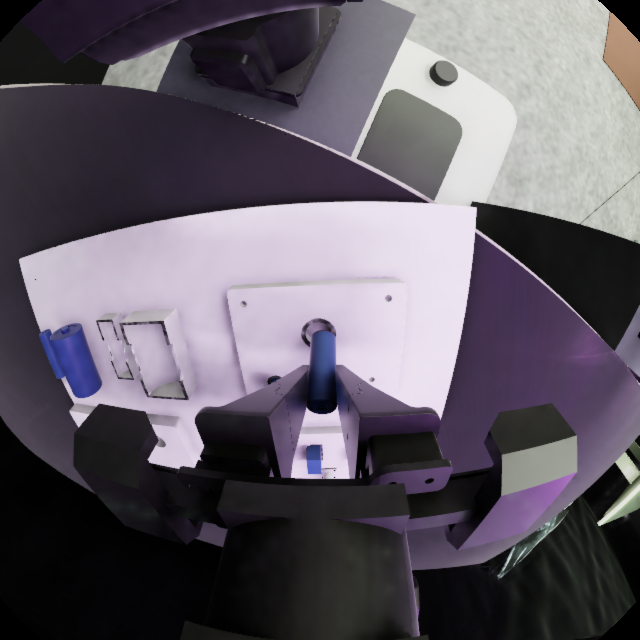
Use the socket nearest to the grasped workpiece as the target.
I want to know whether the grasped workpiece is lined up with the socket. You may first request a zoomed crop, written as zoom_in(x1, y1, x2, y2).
zoom_in(260, 280, 380, 400)
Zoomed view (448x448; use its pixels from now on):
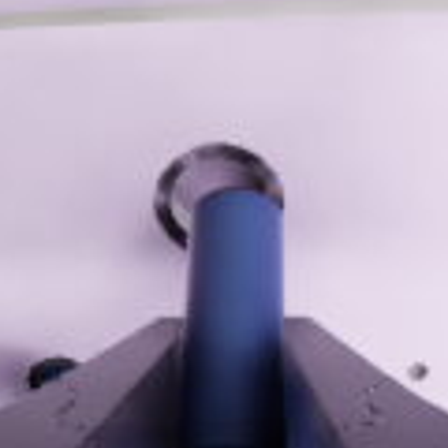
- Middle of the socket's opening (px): (218, 202)
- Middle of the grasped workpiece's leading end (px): (236, 217)
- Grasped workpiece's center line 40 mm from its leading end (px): (231, 422)
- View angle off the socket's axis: 28 deg
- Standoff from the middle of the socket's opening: 5.8 mm
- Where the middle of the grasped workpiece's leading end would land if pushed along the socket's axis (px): (236, 200)
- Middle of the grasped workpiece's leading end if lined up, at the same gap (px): (218, 218)
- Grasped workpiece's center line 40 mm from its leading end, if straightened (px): (238, 360)

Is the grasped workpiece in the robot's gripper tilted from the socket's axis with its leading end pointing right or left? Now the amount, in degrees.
Right, 1 deg

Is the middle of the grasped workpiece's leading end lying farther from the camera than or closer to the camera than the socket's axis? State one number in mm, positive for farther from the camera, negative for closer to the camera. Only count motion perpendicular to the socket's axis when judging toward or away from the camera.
-0.3

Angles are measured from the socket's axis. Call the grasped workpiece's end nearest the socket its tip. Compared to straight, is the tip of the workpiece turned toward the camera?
Yes

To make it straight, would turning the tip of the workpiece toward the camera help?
No
